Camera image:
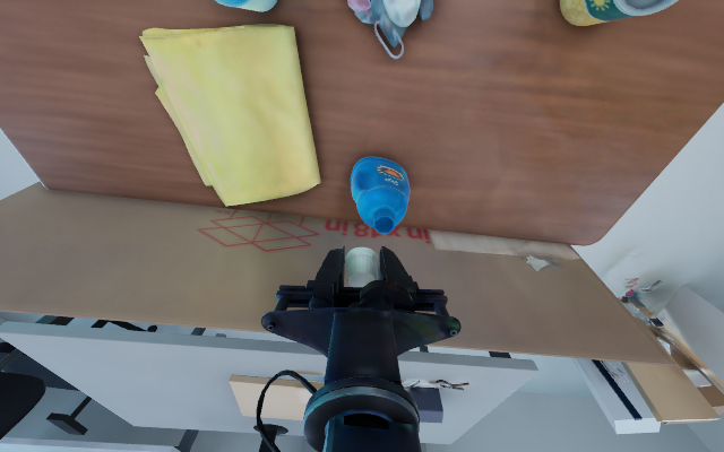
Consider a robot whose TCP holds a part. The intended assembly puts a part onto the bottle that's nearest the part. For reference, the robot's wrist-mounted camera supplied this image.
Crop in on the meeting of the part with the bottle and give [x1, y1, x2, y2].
[310, 160, 430, 280]
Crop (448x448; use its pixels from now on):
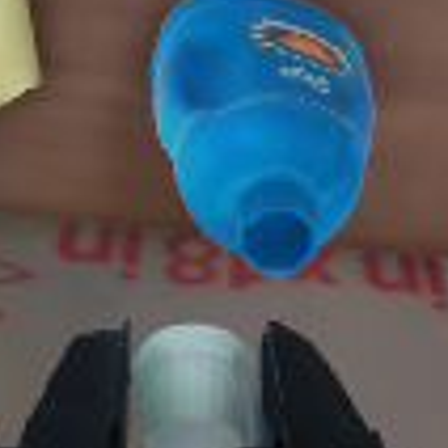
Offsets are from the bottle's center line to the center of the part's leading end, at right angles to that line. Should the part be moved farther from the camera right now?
No
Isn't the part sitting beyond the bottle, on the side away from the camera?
Yes
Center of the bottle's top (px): [278, 241]
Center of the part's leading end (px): [194, 367]
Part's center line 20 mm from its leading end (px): [193, 439]
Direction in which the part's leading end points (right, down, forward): [0.01, -0.58, 0.81]
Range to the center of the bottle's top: 20.9 cm
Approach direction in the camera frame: [0.02, -0.58, 0.82]
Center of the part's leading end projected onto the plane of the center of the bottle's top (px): [197, 266]
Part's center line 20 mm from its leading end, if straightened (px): [192, 438]
